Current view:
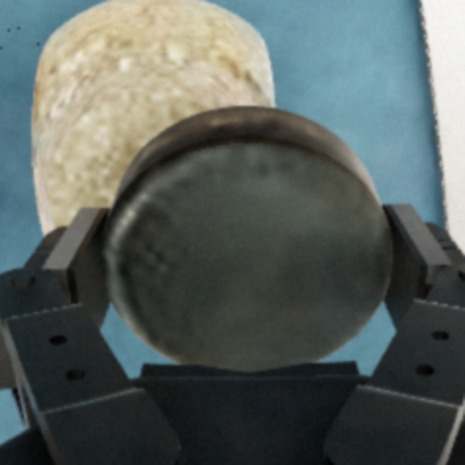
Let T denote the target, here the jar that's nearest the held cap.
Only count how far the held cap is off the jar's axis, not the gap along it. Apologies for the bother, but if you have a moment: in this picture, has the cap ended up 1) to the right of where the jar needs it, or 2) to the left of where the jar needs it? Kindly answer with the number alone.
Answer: 1
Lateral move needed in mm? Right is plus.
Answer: -22 mm
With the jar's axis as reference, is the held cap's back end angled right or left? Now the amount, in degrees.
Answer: left, 7°
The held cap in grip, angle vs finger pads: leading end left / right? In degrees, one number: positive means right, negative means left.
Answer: 0
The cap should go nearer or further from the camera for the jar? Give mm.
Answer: Nearer, 8 mm.
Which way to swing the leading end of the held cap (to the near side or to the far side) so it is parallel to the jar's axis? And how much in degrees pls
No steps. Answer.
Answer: far side, 9°
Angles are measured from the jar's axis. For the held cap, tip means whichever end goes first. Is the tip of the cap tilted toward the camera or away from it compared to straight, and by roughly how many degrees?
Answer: Toward the camera, 9°
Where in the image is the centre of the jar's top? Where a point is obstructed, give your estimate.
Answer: (152, 198)
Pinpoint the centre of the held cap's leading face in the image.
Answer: (246, 230)
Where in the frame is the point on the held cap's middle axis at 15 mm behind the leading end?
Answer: (246, 265)
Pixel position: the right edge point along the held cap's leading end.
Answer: (379, 221)
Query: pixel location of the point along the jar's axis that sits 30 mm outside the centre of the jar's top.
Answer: (149, 245)
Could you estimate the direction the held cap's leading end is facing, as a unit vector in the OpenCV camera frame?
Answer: [0.00, -0.40, 0.92]
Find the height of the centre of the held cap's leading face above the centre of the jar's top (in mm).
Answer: 10 mm
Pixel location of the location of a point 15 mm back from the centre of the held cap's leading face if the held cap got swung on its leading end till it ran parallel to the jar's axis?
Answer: (253, 255)
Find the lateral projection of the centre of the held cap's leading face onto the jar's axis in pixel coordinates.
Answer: (151, 211)
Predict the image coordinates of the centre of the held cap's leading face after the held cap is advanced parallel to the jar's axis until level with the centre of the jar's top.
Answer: (242, 216)
